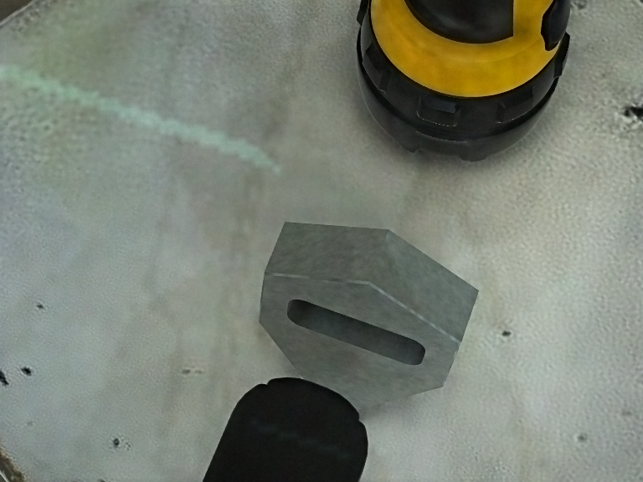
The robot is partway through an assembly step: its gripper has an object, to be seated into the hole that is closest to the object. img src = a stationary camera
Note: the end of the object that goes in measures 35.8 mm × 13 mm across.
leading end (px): (318, 388)
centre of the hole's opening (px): (355, 332)
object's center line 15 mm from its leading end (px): (299, 437)
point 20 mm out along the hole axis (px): (331, 395)
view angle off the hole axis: 66°
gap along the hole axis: 17.9 mm
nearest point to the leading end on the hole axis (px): (334, 388)
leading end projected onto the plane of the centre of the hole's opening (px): (340, 332)
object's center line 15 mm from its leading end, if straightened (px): (300, 436)
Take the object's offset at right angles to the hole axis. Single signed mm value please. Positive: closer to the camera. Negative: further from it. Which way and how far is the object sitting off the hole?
-3.8
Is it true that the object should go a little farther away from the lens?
No
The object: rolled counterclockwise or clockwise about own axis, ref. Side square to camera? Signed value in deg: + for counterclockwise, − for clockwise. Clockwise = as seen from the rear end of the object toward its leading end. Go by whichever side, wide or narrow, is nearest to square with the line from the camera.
4
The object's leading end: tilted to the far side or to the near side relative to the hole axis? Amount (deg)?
2° to the near side
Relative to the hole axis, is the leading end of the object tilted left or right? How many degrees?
1° right
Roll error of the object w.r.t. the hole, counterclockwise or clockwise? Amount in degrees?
0°
